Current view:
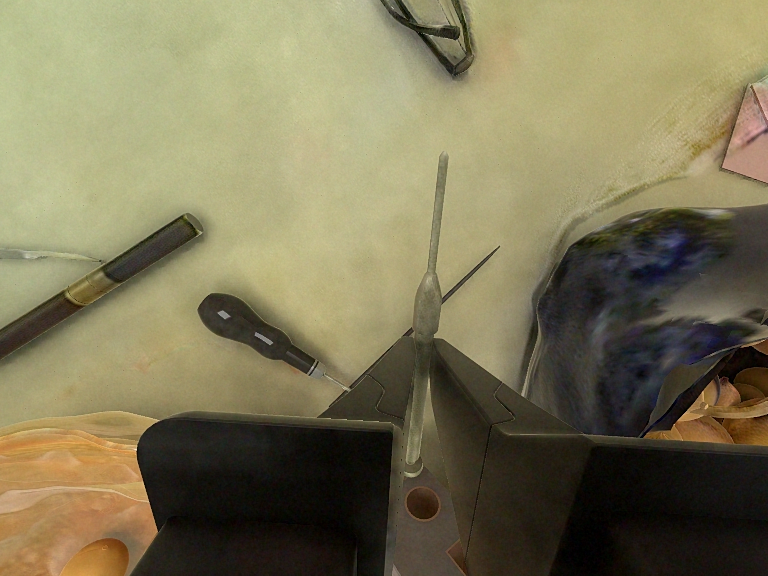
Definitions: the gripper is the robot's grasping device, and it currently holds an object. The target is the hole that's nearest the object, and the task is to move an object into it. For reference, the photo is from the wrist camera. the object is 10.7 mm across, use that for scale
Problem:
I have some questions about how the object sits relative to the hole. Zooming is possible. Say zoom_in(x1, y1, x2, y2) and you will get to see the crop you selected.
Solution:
zoom_in(280, 370, 480, 570)
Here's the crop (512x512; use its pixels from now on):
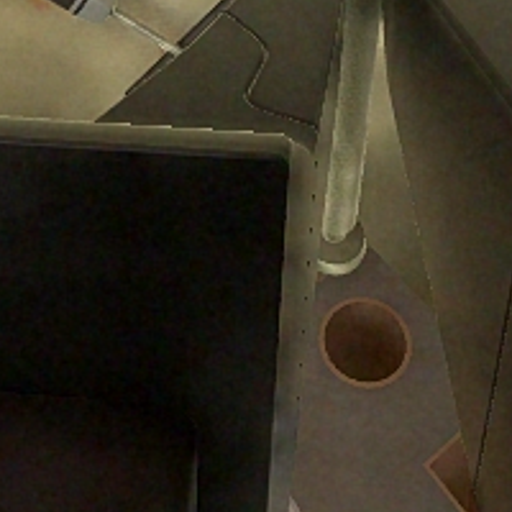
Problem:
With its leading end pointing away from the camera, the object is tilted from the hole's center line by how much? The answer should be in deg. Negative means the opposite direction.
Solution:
7
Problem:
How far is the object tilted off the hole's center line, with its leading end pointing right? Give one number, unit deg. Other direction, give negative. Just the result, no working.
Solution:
-5
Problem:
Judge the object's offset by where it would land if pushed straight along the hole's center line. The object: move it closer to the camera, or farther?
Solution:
Farther
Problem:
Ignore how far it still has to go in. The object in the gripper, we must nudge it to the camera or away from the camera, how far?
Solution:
Away from the camera, 1 mm.
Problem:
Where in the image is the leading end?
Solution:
(331, 249)
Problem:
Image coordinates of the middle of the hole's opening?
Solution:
(364, 340)
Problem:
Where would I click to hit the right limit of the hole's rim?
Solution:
(406, 343)
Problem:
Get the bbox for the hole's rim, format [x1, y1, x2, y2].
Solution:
[323, 301, 406, 382]
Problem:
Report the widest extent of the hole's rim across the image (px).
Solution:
86 px
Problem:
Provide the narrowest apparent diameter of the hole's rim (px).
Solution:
77 px
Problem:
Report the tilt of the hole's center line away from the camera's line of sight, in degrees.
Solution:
37°
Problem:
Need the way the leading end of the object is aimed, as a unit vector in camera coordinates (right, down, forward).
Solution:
[-0.03, 0.90, 0.44]
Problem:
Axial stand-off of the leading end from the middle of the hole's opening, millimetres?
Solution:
22 mm
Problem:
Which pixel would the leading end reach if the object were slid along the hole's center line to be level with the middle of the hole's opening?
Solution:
(332, 344)
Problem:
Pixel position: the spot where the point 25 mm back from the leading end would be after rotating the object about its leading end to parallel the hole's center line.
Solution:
(330, 126)
